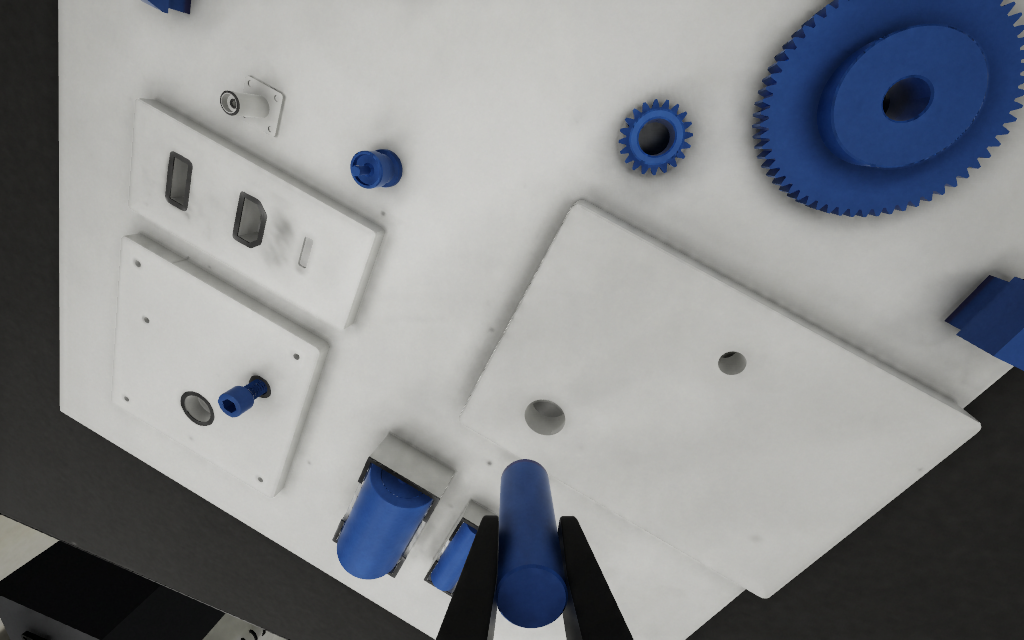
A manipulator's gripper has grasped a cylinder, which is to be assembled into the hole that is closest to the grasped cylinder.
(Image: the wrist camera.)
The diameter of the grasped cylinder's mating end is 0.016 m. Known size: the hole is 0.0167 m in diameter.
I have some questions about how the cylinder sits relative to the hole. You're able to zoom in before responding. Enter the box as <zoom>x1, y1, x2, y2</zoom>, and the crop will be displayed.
<zoom>350, 260, 730, 640</zoom>
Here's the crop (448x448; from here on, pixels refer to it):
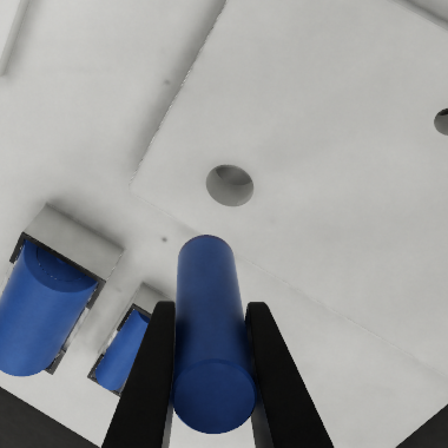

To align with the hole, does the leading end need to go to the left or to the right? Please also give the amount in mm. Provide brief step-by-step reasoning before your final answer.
Leading end at (206, 260), hole at (229, 186)
Gap along the axis ≈ 38.2 mm
Pushed straight in, it lands at (230, 186)
Its miss has a component of 0.6 px to the right
Scale that way ≈ 2.9 px/mm
Offset = 0.6 / 2.9 = 0.2 mm
Answer: 0.2 mm left

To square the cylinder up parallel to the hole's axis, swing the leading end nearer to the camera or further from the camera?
Nearer

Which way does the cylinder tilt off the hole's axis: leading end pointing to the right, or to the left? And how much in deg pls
11° left
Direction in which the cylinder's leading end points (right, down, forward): [-0.01, -0.15, 0.99]
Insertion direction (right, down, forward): [0.25, -0.35, 0.90]
